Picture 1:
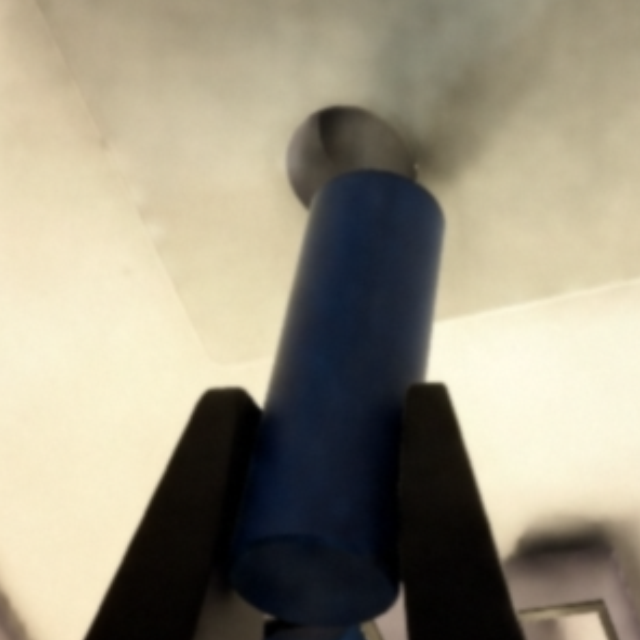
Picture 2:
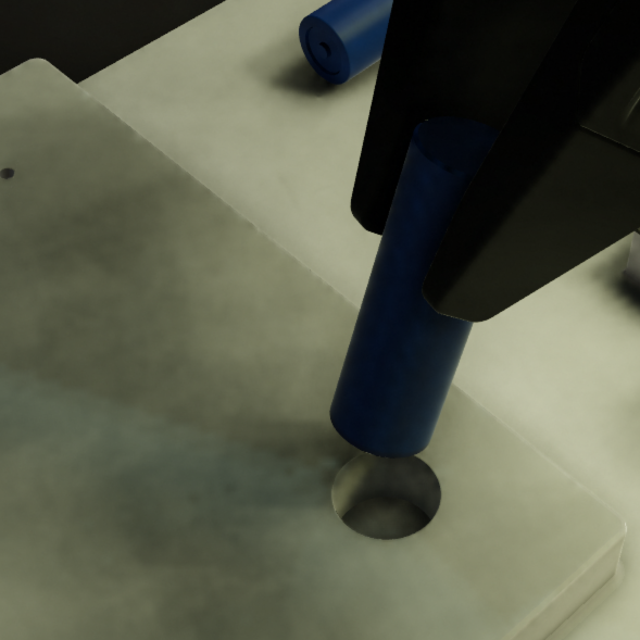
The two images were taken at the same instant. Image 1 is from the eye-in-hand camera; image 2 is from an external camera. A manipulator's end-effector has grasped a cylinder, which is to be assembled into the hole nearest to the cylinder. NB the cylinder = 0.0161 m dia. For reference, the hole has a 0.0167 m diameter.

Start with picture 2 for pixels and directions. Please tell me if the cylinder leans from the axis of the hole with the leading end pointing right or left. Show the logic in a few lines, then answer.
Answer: Leading end at [380, 424]
30 mm back along its center line: [433, 264]
If it were straight, that would be at [381, 293]
The difference has a component of 52.3 px right
At about 7.24 px/mm, that's 52.3 / 7.24 = 7.2 mm
Its tail end leans asin(7.2 / 30) = 14° that way, so its leading end points left
=> Left

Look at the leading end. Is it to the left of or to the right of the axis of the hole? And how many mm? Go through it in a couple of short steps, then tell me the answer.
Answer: Leading end at [380, 424], hole at [386, 493]
Gap along the axis ≈ 9.6 mm
Pushed straight in, it lands at [380, 460]
Its miss has a component of 6.7 px left
Scale that way ≈ 6.38 px/mm
Offset = 6.7 / 6.38 = 1.1 mm
=> 1.1 mm left

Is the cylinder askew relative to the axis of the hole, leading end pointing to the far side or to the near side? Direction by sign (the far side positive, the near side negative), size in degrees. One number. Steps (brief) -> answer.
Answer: If it were straight, the cylinder would be seen about 37° from end-on
It's seen about 52° from end-on
Its tail end leans 52 - 37 = 15° to the far side, so its leading end points to the near side
=> -15

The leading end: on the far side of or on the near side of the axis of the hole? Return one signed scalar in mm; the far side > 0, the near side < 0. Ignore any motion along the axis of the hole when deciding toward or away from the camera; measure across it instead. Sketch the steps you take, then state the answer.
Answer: Picture 2: leading end at [380, 424], hole at [386, 493]
Picture 1: leading end at [377, 218], hole at [350, 170]
Let g be the gap along the axis, d the offset away from picture 2's camera, and s the offset to the right in picture 2
s ≈ -1.1 mm
In picture 2 it looks 10.5 mm out along the axis: 0.56 g + 0.83 d = 10.5
In picture 1 it looks 5.9 mm across the axis (right is positive): 0.99 d + 0.17 s = 5.9
Solving: g = 9.6 mm, d = 6.1 mm
=> 6.1
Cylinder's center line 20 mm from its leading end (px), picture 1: [355, 345]
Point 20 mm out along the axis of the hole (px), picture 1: [301, 238]
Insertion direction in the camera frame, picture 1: [0.21, -0.46, 0.86]
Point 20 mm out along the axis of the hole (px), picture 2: [387, 416]
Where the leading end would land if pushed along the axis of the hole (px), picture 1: [397, 186]
